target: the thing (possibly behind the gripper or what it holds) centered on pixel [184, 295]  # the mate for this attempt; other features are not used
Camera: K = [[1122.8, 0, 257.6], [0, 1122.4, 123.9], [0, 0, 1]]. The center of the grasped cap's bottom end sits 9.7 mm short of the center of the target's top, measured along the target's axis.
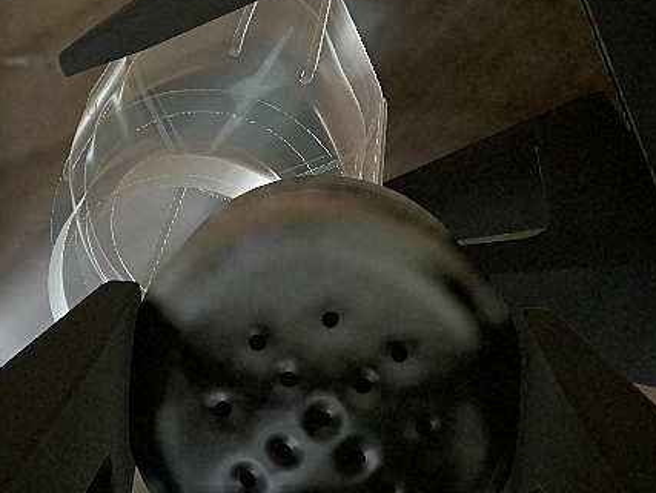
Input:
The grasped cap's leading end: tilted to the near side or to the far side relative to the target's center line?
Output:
Far side

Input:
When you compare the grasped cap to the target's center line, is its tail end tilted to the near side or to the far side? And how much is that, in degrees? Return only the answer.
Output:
11.5° to the near side

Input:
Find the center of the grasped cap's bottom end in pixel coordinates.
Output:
(321, 342)

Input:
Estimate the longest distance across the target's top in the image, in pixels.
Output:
280

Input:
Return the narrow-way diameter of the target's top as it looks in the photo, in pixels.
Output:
249

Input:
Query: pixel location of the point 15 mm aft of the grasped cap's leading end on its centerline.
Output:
(321, 391)

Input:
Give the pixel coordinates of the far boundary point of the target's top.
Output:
(164, 417)

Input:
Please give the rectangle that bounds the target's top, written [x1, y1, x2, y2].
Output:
[47, 164, 323, 418]

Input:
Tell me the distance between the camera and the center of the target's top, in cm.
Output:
12.3 cm

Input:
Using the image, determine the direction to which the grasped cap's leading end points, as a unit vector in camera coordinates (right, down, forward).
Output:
[0.05, -0.09, 0.99]

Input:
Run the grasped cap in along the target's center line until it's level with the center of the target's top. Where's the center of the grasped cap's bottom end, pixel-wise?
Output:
(323, 300)

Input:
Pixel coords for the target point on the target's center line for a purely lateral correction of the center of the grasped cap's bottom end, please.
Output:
(171, 337)

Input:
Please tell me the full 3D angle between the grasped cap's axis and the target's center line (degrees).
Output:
11.5
